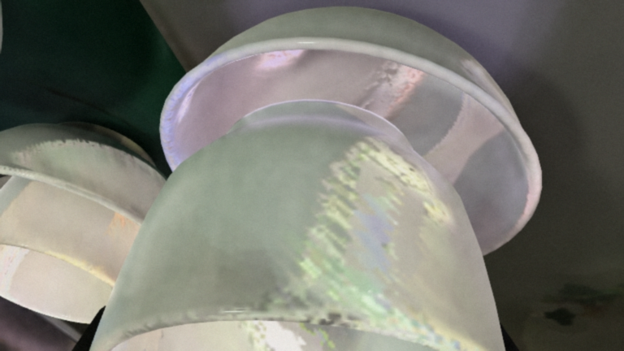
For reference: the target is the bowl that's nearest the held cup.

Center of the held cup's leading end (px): (317, 163)
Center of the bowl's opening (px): (342, 182)
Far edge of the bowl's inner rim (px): (321, 262)
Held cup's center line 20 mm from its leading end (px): (310, 246)
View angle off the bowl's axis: 56°
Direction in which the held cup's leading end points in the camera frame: [0.07, -0.82, 0.57]
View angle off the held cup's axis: 54°
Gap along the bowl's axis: 6 mm
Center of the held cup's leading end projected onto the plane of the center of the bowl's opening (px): (323, 141)
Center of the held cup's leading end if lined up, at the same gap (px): (337, 203)
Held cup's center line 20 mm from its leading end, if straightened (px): (298, 244)

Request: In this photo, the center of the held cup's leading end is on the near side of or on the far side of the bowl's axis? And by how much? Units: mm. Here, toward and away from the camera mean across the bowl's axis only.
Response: 14 mm to the near side

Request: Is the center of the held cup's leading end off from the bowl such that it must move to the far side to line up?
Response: Yes

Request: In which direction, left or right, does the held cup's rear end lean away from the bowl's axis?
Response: Right

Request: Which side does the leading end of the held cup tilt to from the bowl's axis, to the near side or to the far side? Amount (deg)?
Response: 1° to the far side
